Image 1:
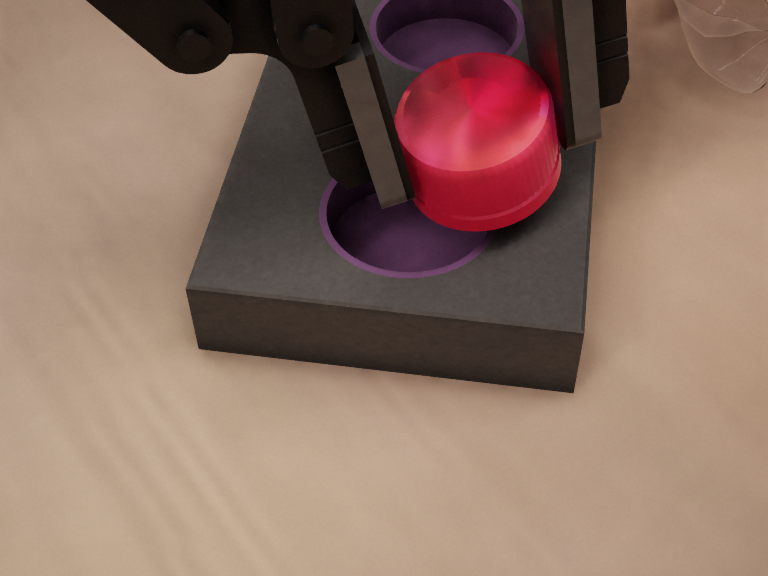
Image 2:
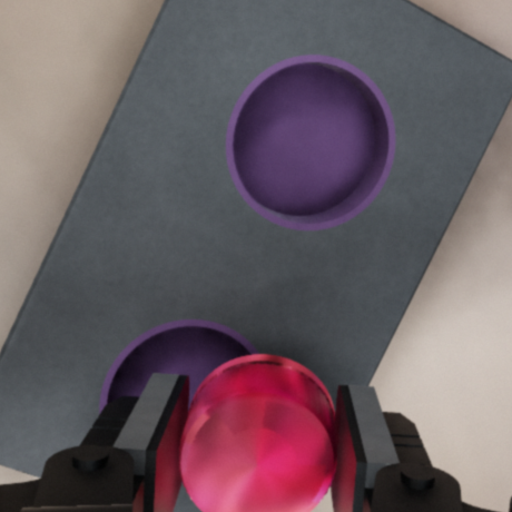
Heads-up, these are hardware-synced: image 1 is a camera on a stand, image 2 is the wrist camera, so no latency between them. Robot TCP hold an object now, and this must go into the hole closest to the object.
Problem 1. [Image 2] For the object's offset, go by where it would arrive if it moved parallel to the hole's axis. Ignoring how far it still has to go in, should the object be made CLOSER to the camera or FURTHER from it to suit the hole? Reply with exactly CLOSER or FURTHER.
CLOSER
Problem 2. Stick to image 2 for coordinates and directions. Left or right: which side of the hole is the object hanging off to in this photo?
right
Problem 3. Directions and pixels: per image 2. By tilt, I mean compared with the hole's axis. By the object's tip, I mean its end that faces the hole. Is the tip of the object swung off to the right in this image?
Yes.
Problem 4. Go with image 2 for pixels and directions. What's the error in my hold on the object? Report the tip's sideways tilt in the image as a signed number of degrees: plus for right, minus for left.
12°
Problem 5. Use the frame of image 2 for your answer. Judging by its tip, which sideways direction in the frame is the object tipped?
Right
